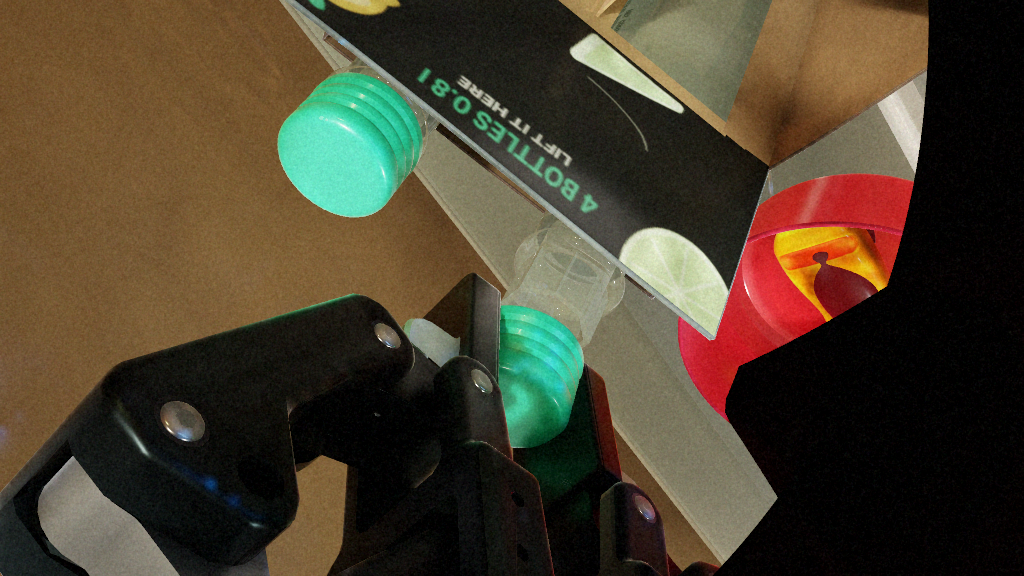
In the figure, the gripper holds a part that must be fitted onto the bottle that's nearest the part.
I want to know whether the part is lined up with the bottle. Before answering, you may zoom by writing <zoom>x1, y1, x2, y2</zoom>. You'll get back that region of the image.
<zoom>450, 230, 640, 420</zoom>
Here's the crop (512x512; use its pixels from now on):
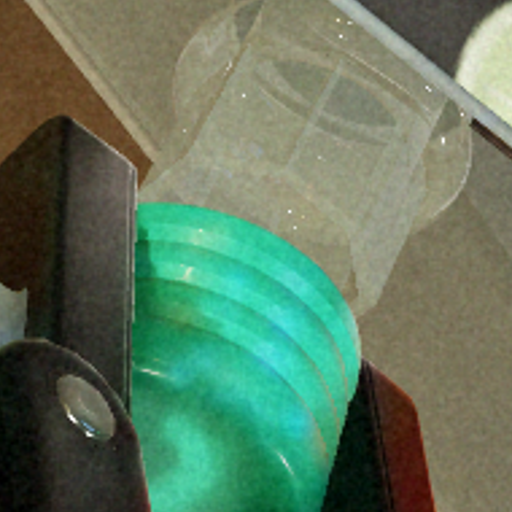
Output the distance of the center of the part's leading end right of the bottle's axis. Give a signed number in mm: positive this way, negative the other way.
-1.6
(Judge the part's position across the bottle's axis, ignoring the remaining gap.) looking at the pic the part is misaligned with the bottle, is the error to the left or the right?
to the left
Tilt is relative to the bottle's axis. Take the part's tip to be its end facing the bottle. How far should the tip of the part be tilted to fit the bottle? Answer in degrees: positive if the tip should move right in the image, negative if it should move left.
+7°
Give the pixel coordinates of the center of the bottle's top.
(254, 250)
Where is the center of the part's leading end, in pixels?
(197, 316)
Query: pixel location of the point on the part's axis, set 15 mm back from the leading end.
(147, 466)
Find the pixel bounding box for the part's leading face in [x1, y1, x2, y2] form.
[34, 194, 363, 429]
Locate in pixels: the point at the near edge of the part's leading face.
(249, 212)
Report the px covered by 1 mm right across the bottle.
12.8
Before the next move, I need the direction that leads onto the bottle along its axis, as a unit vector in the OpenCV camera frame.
[0.36, -0.65, 0.67]
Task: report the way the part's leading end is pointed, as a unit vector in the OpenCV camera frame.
[0.25, -0.68, 0.69]
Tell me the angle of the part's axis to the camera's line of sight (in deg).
50°
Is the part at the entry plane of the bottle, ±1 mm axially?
no
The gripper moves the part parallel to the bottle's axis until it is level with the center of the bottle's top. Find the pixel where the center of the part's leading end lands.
(234, 244)
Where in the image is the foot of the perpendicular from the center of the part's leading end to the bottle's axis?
(217, 323)
